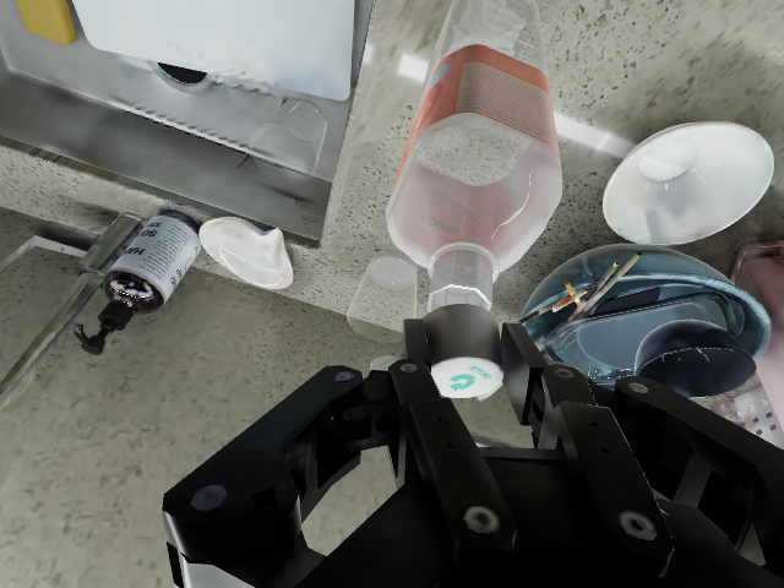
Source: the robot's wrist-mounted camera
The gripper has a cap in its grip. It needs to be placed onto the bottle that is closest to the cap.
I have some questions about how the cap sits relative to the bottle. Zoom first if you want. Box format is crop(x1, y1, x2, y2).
crop(380, 290, 540, 450)
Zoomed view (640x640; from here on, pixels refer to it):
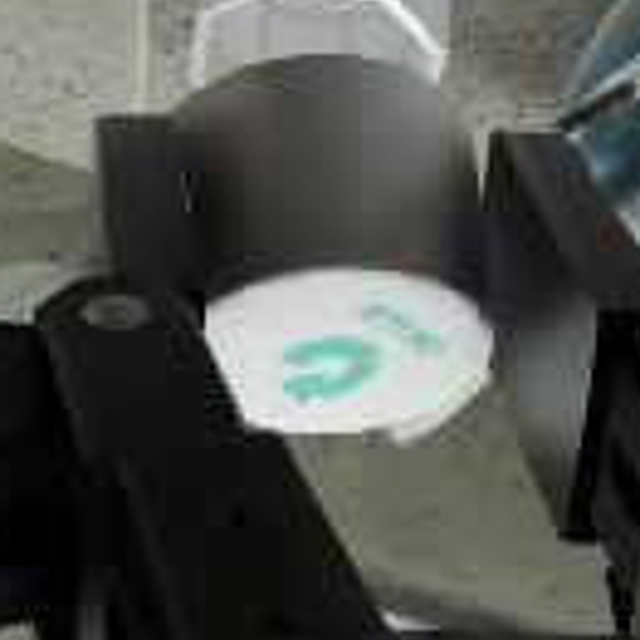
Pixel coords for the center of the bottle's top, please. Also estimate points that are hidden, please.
[314, 65]
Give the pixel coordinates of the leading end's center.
[308, 157]
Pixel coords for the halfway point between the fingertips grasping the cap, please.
[317, 212]
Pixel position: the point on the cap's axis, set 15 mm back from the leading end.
[321, 282]
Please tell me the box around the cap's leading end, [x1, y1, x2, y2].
[149, 51, 472, 249]
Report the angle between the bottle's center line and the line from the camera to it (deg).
50
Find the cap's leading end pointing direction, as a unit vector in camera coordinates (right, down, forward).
[0.02, -0.74, 0.67]
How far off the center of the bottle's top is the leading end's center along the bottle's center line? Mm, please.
11.9 mm
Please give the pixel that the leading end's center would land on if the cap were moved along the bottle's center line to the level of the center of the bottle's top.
[317, 67]
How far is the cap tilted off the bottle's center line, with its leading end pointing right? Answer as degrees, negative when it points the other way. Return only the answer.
-9
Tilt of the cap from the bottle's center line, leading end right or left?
left
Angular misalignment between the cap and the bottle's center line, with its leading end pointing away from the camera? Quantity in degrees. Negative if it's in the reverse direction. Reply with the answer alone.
1
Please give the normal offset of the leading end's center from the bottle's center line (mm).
0.4
